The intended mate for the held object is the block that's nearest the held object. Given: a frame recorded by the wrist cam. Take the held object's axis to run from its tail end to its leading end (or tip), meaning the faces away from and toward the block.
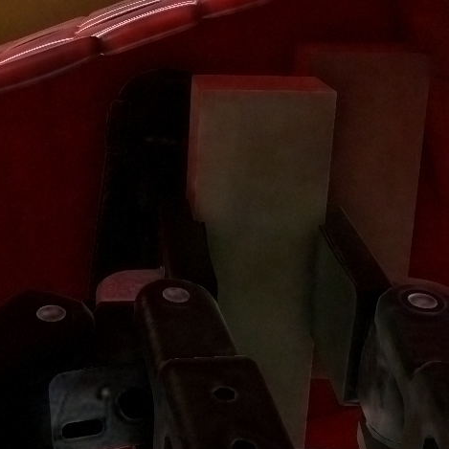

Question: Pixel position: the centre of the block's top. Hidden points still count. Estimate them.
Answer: (356, 223)

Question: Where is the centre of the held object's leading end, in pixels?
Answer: (241, 257)

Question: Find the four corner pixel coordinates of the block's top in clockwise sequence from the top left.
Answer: (309, 49), (435, 50), (398, 381), (284, 380)

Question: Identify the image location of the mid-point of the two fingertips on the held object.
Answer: (243, 246)

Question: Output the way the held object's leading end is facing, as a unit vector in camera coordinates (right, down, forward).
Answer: [0.02, -0.25, 0.97]

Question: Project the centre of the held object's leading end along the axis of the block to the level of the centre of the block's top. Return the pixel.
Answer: (232, 239)

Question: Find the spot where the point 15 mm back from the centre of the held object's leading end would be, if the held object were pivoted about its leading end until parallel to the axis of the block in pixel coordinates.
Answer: (255, 287)

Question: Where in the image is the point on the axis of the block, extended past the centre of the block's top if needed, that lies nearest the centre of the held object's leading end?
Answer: (372, 241)

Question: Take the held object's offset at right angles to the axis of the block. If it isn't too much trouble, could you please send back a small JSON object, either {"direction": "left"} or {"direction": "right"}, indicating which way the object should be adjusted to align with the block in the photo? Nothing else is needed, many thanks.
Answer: {"direction": "right"}

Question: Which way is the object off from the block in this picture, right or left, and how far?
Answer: Left, 26.4 mm

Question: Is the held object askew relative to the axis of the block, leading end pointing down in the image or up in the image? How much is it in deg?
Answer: 0°

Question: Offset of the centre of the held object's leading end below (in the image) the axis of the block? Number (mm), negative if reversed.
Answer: 3.6

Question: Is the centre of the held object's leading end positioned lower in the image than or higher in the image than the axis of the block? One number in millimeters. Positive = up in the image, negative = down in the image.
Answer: -3.6

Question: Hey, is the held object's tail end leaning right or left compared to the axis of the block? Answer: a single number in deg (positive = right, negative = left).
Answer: -1
